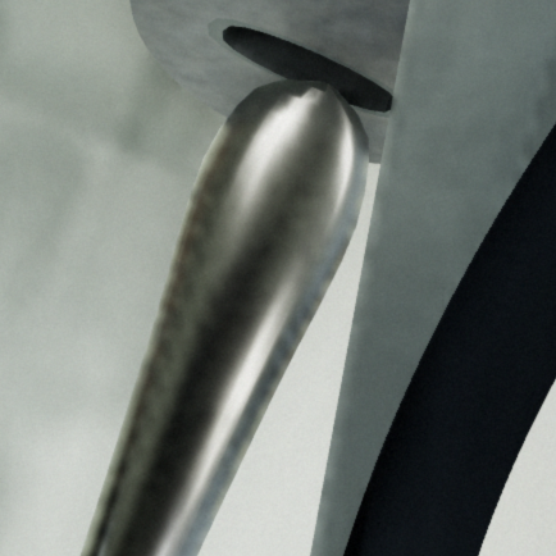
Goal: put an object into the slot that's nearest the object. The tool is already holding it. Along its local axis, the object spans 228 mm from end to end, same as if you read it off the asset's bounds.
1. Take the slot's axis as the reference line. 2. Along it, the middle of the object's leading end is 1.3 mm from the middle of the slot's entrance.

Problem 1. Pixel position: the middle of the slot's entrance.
[310, 70]
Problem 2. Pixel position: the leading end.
[321, 88]
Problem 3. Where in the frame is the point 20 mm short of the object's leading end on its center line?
[251, 272]
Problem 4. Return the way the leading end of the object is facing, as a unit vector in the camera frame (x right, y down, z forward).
[0.36, -0.93, 0.03]
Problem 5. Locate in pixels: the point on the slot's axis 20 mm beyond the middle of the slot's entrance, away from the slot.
[245, 252]
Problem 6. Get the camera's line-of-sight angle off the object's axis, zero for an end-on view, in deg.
67°
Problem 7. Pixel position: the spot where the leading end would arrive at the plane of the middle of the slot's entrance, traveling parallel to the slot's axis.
[325, 76]
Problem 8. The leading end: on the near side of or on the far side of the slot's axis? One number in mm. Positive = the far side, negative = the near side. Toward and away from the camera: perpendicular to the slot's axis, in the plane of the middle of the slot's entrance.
0
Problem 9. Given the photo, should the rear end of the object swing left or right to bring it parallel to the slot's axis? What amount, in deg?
right, 1°
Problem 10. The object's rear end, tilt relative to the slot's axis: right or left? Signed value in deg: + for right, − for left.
-1
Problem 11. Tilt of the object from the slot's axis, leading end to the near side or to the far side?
near side
